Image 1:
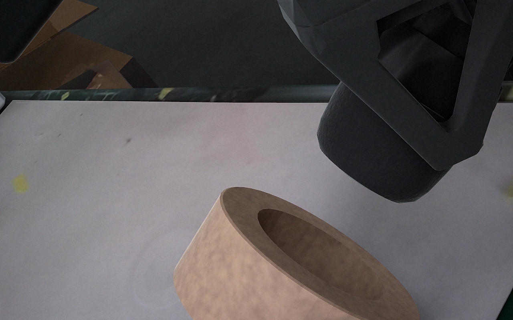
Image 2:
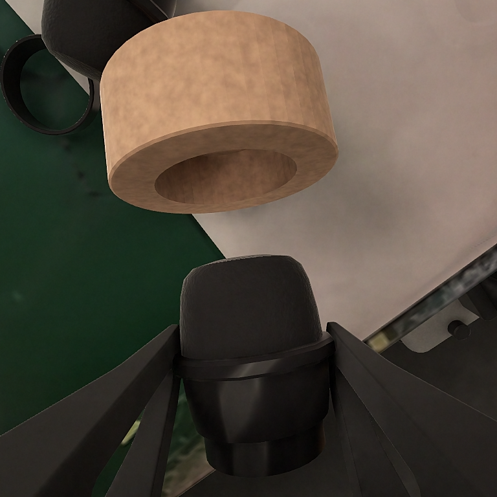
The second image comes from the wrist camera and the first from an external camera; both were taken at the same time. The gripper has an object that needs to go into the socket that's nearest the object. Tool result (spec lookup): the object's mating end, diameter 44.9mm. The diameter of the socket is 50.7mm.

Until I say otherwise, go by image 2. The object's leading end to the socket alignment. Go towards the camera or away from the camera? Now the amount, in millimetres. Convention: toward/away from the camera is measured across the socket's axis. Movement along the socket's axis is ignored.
away, 4.1 mm
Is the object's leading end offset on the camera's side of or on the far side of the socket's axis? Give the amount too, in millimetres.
camera's side, 4.1 mm
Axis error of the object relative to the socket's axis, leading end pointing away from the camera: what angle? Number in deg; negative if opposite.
-1
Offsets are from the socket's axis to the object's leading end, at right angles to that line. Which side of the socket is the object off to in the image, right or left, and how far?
Right, 0.9 mm
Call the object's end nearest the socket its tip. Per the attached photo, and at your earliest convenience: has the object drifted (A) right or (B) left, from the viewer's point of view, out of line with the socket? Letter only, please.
A
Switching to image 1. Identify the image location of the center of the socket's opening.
(321, 252)
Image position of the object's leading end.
(357, 177)
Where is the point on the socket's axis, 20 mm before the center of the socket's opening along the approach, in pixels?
(353, 204)
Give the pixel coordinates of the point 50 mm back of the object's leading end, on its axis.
(447, 50)
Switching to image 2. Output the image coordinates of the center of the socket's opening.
(227, 182)
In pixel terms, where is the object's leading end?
(241, 258)
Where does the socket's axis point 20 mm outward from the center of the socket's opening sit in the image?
(235, 235)
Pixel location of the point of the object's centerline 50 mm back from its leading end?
(261, 413)
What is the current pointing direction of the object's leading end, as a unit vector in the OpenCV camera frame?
[-0.13, -0.98, 0.13]
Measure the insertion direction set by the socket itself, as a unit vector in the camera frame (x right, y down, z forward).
[-0.15, -0.98, 0.15]
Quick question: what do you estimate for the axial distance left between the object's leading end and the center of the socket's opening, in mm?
28.6 mm
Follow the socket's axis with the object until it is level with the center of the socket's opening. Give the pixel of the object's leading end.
(228, 177)
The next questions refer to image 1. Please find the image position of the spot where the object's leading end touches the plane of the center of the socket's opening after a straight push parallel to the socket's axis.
(311, 247)
